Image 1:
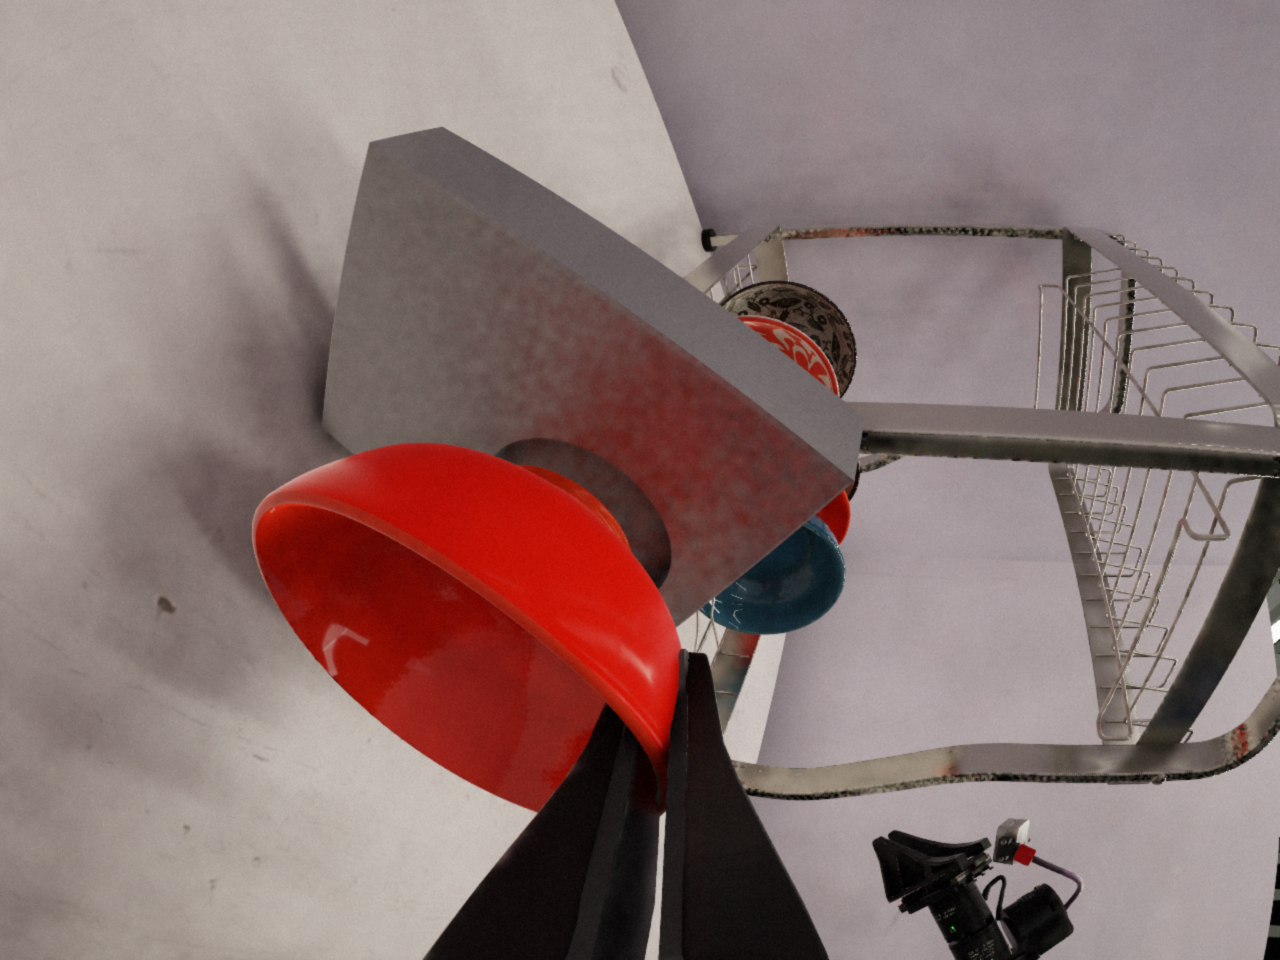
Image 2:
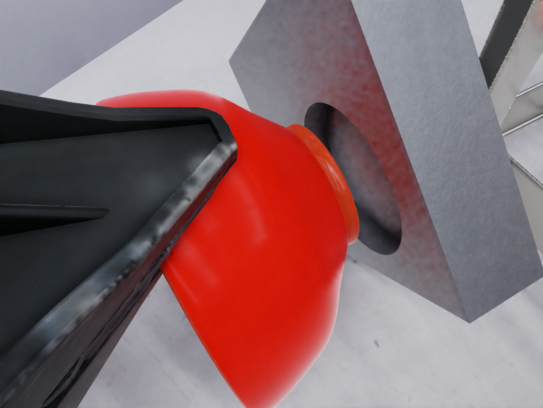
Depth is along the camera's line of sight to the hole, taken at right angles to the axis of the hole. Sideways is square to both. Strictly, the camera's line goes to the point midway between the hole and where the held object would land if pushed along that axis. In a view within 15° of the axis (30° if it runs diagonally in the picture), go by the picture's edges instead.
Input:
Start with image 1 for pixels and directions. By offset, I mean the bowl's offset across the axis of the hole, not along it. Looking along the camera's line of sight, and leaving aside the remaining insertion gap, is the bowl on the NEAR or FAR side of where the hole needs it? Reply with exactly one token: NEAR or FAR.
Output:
NEAR

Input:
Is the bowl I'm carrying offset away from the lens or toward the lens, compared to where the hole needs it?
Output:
It's offset toward the lens.

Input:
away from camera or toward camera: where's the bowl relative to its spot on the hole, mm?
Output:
toward camera, 2.7 mm

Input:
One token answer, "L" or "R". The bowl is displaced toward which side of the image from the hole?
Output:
L
